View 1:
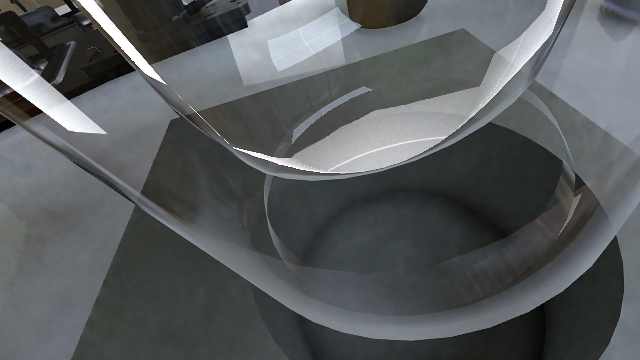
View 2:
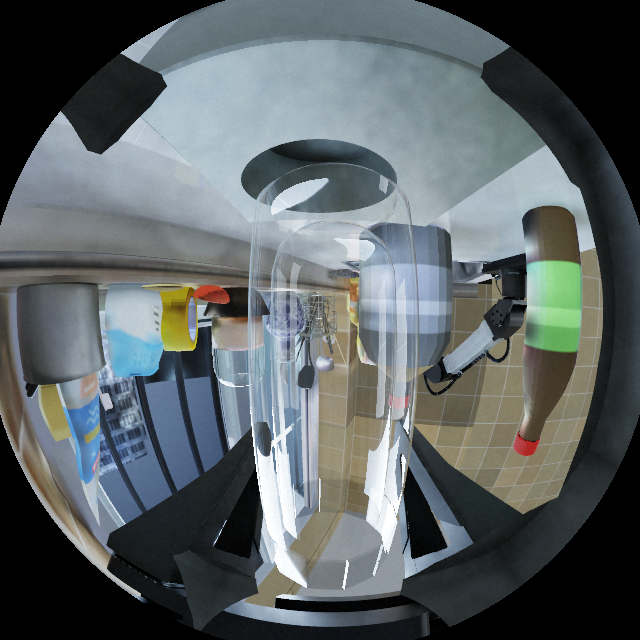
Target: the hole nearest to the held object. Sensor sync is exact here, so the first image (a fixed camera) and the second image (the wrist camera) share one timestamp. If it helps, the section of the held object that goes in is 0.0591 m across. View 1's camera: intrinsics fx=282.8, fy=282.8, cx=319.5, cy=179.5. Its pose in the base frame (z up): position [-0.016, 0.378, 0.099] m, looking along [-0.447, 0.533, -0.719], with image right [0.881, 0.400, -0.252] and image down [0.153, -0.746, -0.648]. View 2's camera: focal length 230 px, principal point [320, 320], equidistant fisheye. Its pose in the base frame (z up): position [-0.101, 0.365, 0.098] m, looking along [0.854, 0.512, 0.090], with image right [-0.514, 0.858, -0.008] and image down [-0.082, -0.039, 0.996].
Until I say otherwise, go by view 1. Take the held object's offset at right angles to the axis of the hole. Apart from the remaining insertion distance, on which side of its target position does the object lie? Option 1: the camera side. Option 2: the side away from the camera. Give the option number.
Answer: 2
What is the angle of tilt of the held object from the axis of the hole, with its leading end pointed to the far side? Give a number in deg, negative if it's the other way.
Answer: 1
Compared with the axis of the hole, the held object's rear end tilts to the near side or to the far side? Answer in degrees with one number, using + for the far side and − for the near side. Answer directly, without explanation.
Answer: -1
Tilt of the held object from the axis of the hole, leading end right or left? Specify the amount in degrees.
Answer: 7° right
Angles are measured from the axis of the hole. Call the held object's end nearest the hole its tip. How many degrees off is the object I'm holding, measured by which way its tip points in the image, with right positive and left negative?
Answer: 7°
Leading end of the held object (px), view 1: [390, 164]
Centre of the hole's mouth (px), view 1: [400, 212]
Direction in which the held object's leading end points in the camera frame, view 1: [0.37, 0.62, 0.69]
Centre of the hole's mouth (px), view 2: [318, 186]
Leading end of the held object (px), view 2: [332, 203]
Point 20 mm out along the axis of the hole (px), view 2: [318, 231]
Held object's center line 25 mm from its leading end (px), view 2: [333, 262]
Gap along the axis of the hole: 8 mm
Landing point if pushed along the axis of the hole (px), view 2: [331, 186]
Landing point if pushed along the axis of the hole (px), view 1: [393, 191]
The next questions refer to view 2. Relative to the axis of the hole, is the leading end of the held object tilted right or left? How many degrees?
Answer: 1° left
